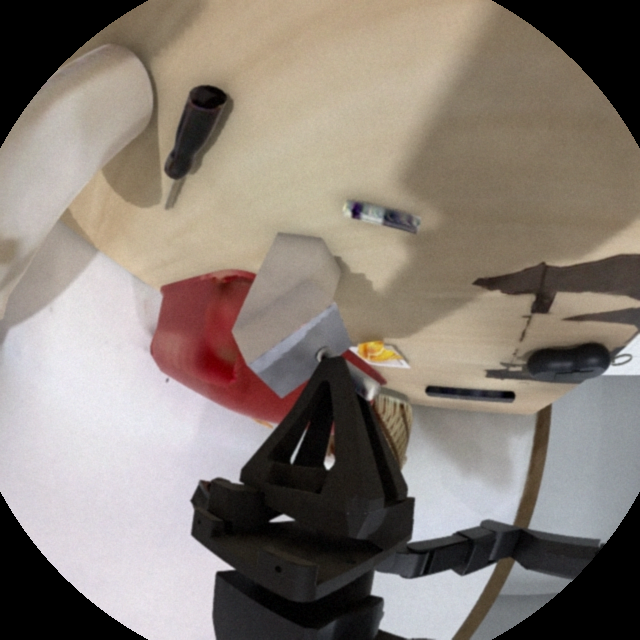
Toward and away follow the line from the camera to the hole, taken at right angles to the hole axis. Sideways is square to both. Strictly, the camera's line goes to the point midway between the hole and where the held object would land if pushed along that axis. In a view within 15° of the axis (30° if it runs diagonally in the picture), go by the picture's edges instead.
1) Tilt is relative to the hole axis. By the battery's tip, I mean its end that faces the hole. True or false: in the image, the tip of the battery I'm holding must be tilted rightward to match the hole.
True
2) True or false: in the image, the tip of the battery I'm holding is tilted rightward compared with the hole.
False
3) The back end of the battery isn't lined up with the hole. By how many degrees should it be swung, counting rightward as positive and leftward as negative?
-8°
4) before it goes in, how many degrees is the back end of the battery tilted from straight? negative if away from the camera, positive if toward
+7°
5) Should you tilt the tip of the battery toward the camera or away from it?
toward
